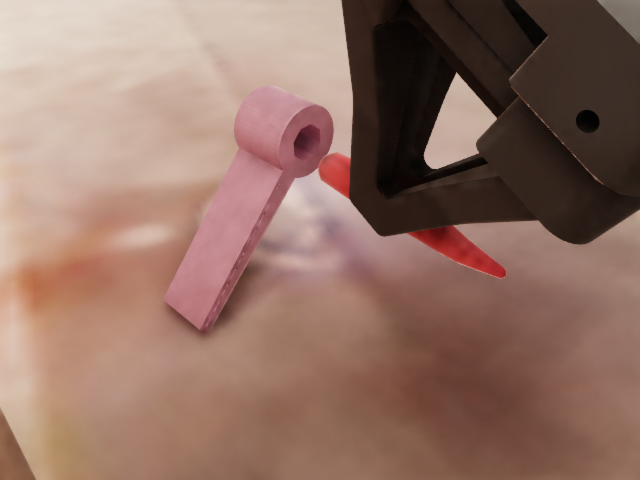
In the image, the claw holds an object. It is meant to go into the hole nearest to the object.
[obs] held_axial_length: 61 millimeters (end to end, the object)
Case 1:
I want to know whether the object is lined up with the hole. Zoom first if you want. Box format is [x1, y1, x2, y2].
[260, 100, 380, 220]
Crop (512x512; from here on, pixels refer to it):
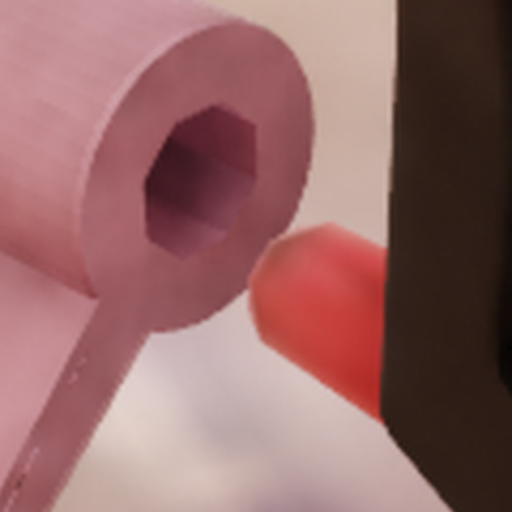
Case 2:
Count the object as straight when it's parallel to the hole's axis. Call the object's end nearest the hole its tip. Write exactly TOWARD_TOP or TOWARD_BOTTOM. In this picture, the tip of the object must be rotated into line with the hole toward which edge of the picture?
TOWARD_BOTTOM
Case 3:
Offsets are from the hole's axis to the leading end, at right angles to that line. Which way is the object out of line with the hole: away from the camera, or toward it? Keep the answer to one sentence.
It is out of line away from the camera.
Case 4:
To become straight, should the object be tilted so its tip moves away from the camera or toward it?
It should be tilted so its tip moves away from the camera.
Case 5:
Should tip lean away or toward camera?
away
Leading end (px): (263, 260)
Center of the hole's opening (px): (201, 181)
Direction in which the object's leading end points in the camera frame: [-0.72, -0.51, 0.48]
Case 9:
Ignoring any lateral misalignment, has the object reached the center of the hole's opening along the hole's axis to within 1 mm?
No
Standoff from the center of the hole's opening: 0.54 cm
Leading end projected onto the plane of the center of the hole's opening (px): (206, 232)
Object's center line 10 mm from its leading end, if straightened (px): (373, 314)
